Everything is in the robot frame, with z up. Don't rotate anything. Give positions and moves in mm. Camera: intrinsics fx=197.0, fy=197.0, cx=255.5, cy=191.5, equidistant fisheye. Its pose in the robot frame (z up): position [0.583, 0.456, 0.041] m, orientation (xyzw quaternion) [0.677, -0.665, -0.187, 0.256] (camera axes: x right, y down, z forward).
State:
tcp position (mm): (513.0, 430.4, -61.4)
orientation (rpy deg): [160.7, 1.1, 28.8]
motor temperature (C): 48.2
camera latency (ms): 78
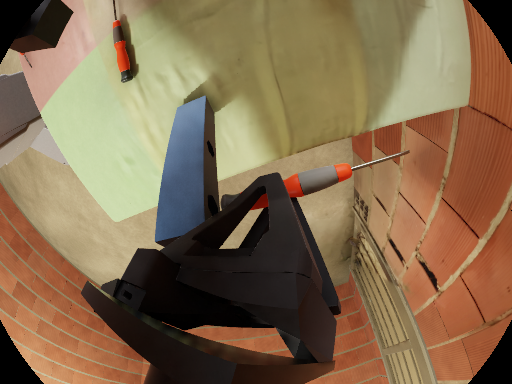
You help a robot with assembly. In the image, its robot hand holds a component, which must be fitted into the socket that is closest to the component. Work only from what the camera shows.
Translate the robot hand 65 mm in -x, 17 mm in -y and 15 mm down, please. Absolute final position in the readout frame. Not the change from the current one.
(448.0, 413.4, -76.4)
